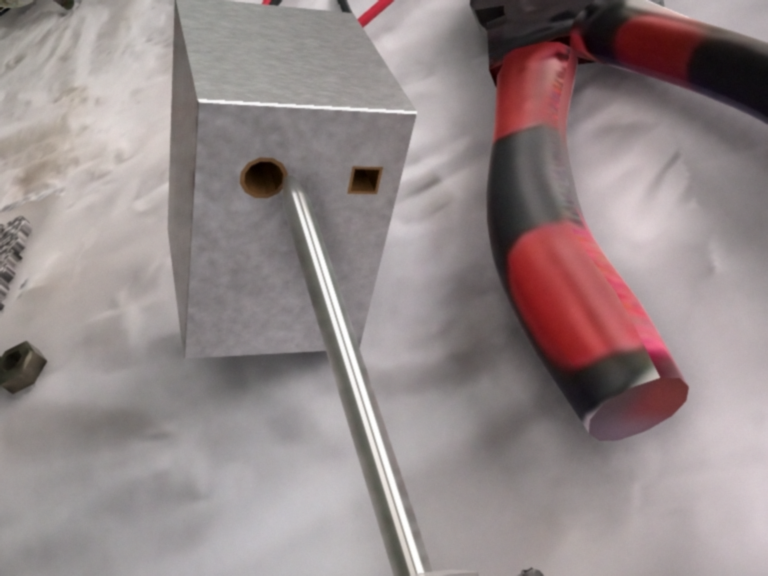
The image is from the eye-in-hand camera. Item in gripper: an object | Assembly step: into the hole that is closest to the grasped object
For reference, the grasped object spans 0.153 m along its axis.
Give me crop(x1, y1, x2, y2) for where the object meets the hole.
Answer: crop(170, 110, 350, 290)
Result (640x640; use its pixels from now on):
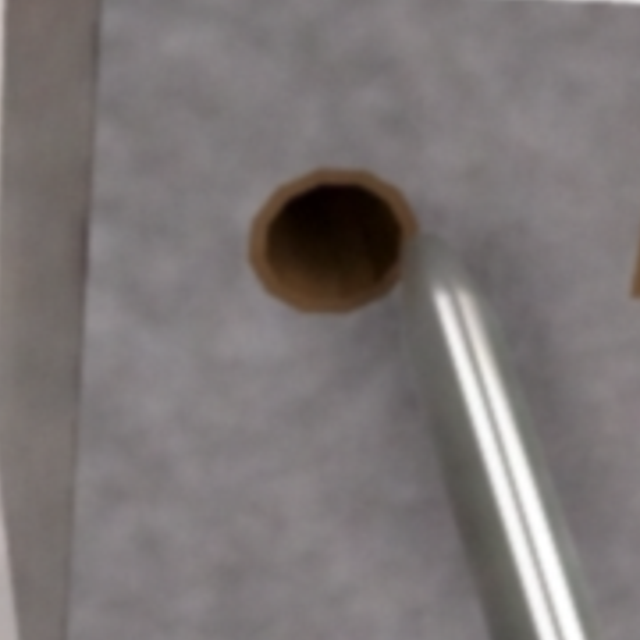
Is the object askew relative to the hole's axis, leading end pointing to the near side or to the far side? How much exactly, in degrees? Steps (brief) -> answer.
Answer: Leading end at (424, 249)
20 mm back along its center line: (514, 536)
If it were straight, that would be at (505, 483)
The difference has a component of 56.9 px to the far side
At about 16.67 px/mm, that's 56.9 / 16.67 = 3.4 mm
Its back end leans asin(3.4 / 20) = 10° that way, so its leading end points to the near side
So: Near side, 10°
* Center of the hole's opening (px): (333, 242)
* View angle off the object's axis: 44°
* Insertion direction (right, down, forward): [-0.27, -0.64, 0.72]
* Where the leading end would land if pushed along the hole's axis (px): (413, 218)
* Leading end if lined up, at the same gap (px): (343, 274)
